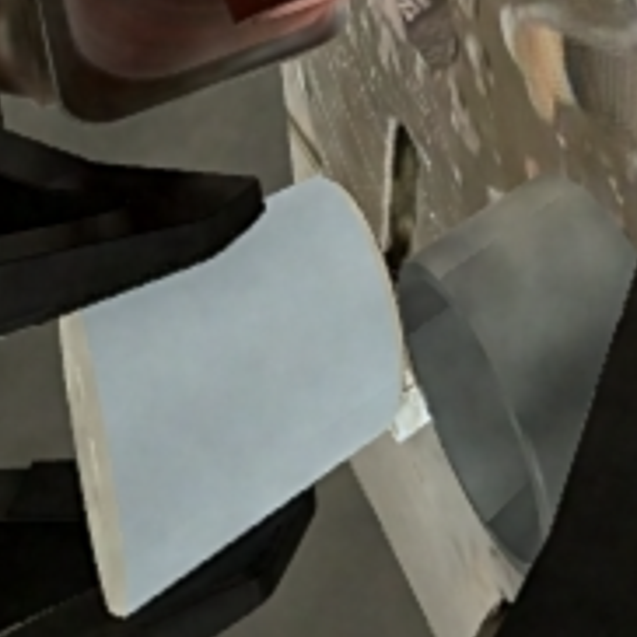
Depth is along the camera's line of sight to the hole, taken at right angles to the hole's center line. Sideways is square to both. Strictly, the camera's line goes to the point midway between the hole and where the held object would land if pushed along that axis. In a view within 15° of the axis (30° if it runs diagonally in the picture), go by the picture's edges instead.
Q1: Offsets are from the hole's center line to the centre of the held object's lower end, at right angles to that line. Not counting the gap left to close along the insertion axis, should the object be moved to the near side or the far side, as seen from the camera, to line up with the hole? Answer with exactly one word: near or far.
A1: near
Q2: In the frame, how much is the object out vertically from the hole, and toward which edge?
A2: 20.7 mm, toward the top edge
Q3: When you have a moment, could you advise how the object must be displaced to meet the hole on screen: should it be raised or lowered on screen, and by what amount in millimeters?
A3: Lowered, 20.7 mm
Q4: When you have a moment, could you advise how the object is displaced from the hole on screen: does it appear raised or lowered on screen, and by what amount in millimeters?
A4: Raised, 20.7 mm
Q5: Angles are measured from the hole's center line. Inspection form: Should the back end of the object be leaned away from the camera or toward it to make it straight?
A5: The back end should be leaned 6° away from the camera.
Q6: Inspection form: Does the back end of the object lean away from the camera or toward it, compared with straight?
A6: The back end leans 6° toward the camera.
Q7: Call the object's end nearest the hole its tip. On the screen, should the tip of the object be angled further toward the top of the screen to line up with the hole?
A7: Yes
